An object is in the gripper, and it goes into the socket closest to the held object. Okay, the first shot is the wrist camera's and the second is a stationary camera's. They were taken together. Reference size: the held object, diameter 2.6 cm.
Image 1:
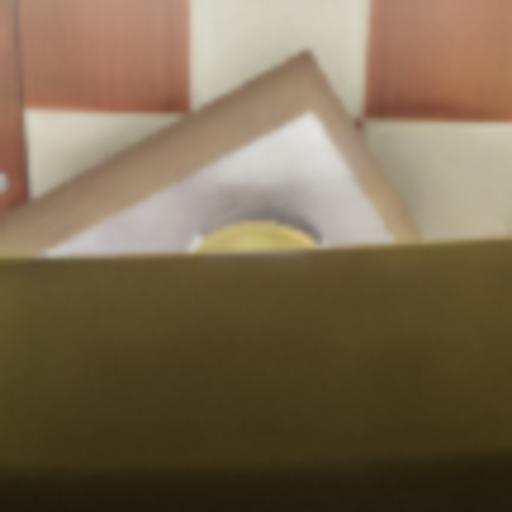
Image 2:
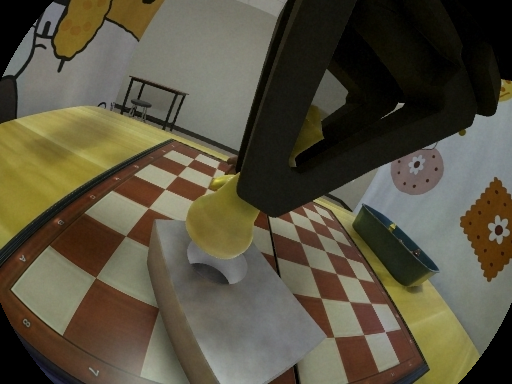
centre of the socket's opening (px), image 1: (259, 269)
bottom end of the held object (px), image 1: (258, 274)
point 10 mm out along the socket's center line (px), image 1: (258, 298)
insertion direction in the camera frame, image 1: [0.05, -0.36, 0.93]
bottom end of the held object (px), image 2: (213, 233)
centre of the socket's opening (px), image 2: (218, 257)
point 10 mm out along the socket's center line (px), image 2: (226, 241)
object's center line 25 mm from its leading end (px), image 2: (253, 183)
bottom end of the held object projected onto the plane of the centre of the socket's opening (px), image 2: (204, 253)
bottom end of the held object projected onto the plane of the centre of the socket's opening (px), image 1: (259, 241)
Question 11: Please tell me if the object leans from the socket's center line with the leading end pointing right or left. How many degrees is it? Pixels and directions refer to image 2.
11° left
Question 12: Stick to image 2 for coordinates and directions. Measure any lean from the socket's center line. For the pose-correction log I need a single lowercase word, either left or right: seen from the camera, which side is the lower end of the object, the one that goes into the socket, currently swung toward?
left
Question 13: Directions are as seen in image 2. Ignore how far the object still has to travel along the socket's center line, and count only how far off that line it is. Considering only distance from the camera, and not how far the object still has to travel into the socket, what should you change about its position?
Move it farther from the camera
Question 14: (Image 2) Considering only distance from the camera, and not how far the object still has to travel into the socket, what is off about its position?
It is too close to the camera
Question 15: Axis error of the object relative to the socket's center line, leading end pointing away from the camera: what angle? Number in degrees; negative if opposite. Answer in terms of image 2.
-3
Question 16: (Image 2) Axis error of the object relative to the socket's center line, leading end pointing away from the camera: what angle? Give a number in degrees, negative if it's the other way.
-3
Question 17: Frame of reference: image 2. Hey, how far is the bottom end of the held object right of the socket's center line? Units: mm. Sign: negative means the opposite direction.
-6
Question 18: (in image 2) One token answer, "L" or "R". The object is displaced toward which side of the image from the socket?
L
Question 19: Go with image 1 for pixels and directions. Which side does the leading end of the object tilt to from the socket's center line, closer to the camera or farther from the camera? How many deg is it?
12° closer
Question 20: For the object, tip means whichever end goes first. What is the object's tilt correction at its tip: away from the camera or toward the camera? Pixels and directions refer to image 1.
The tip needs 12° away from the camera.
